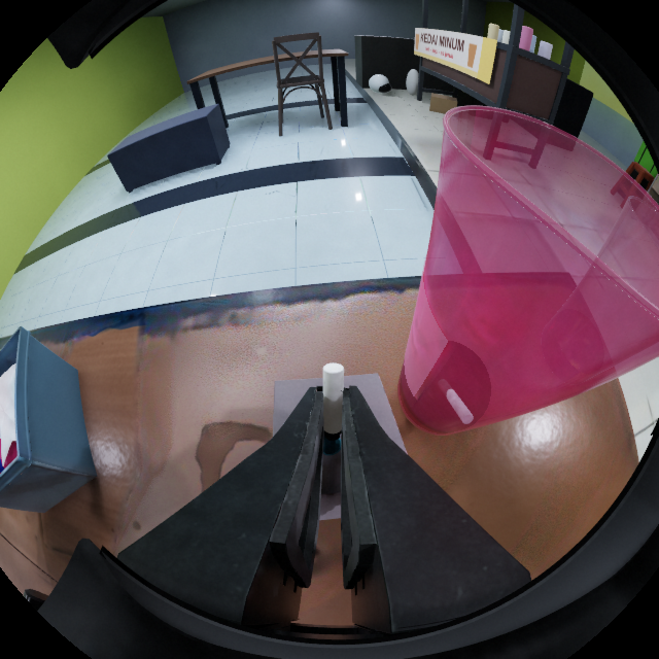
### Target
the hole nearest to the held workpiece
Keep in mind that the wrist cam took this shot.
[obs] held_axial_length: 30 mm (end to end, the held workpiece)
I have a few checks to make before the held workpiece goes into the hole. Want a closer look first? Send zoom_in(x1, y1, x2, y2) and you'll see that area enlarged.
zoom_in(290, 380, 400, 490)
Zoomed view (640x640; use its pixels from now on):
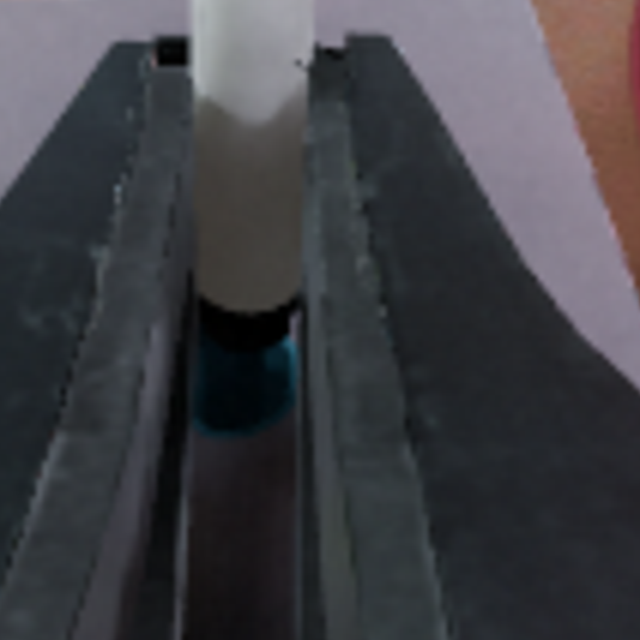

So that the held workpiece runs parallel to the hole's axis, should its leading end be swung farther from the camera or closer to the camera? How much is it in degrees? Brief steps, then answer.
Leading end at [244, 342]
20 mm back along its center line: [248, 83]
If it were straight, that would be at [250, 136]
The difference has a component of 58.7 px farther from the camera
At about 13.2 px/mm, that's 58.7 / 13.2 = 4.4 mm
Its back end leans asin(4.4 / 20) = 13° that way, so its leading end points closer to the camera
Answer: 13 degrees farther

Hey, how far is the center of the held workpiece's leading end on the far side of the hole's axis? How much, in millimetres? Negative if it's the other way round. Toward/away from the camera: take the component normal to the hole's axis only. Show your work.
Leading end at [244, 342], hole at [235, 377]
Gap along the axis ≈ 7.0 mm
Pushed straight in, it lands at [243, 399]
Its miss has a component of 22.1 px closer to the camera
Scale that way ≈ 12.29 px/mm
Offset = 22.1 / 12.29 = 1.8 mm
Answer: -1.8

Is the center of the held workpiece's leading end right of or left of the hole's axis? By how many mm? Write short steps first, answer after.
Leading end at [244, 342], hole at [235, 377]
Gap along the axis ≈ 7.0 mm
Pushed straight in, it lands at [243, 399]
Its miss has a component of 7.8 px right
Scale that way ≈ 15.17 px/mm
Offset = 7.8 / 15.17 = 0.5 mm
Answer: 0.5 mm right
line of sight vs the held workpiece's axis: 47 degrees
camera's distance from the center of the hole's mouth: 11.2 cm
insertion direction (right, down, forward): [-0.01, 0.83, 0.55]
